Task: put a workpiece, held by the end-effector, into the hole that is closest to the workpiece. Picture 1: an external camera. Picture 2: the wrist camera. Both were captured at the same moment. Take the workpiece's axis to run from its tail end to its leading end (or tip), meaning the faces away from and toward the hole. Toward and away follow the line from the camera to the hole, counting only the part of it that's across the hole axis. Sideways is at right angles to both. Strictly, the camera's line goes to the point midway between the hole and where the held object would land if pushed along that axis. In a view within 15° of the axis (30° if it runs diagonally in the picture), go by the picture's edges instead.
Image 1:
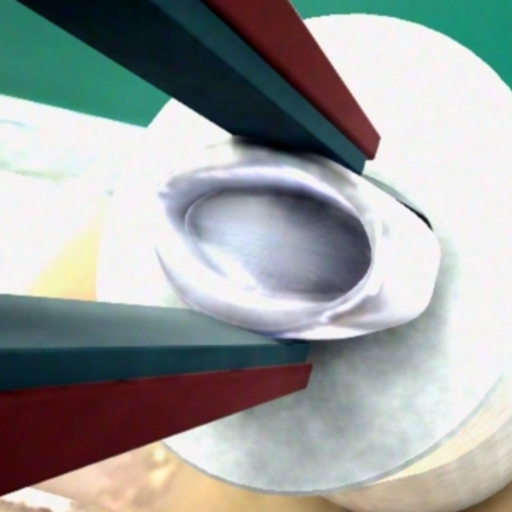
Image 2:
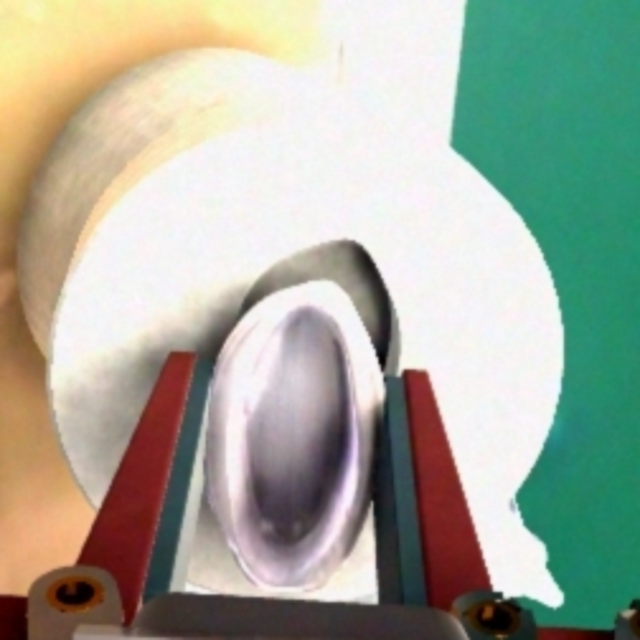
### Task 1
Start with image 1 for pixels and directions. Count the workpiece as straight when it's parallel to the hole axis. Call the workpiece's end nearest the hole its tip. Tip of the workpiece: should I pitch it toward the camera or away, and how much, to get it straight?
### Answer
Away, 5°
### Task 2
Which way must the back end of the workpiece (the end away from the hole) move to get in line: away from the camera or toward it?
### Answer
Toward it
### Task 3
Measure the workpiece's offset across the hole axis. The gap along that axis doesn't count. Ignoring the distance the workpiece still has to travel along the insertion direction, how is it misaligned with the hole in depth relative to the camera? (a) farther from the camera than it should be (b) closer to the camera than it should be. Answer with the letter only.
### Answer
b
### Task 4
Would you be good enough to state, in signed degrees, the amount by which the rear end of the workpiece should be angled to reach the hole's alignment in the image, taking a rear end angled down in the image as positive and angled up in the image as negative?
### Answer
-7°
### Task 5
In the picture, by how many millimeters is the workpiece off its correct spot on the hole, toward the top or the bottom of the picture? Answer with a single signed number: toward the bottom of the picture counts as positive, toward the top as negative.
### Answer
+1.8 mm
